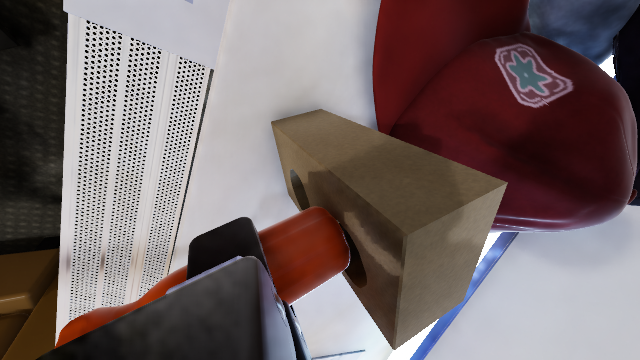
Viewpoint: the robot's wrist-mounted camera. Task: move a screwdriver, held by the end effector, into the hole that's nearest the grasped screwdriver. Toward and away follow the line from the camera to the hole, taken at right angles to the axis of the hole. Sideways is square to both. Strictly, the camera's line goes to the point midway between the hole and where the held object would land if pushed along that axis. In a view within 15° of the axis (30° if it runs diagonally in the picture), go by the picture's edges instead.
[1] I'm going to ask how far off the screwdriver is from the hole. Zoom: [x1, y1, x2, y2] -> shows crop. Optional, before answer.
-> [240, 160, 410, 330]
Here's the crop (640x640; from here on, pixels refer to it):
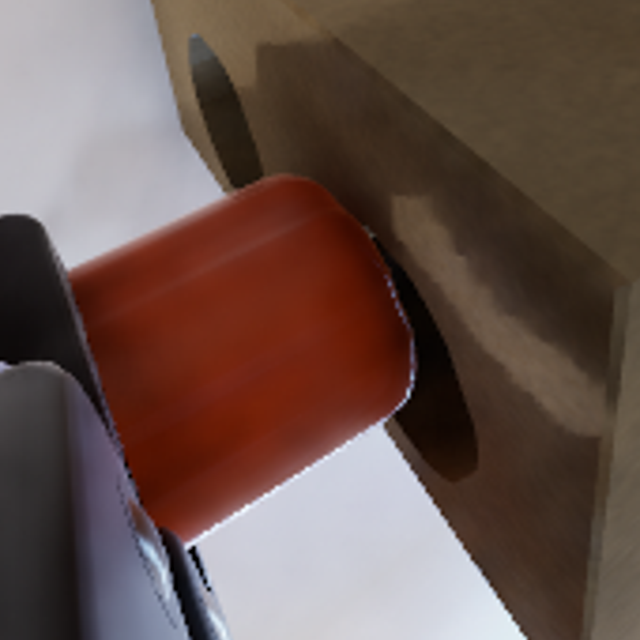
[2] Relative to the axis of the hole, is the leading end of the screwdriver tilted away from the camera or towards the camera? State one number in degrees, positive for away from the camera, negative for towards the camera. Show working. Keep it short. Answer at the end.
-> If it were straight, the screwdriver would be seen about 73° from end-on
It's seen about 72° from end-on
Its tail end leans 73 - 72 = 1° towards the camera, so its leading end points away from the camera
Answer: 1
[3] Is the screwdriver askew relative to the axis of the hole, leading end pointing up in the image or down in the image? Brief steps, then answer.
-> Leading end at [358, 278]
20 mm back along its center line: [199, 364]
If it were straight, that would be at [193, 354]
The difference has a component of 12.2 px down in the image
At about 9.82 px/mm, that's 12.2 / 9.82 = 1.2 mm
Its tail end leans asin(1.2 / 20) = 3° that way, so its leading end points up in the image
Answer: up
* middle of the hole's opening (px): [394, 347]
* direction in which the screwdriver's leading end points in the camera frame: [0.86, -0.37, 0.35]
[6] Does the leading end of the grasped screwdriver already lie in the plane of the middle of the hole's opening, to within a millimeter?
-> yes
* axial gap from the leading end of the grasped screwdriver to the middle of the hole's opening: 0.6 mm
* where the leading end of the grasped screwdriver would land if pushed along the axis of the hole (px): [363, 275]
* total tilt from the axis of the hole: 4°
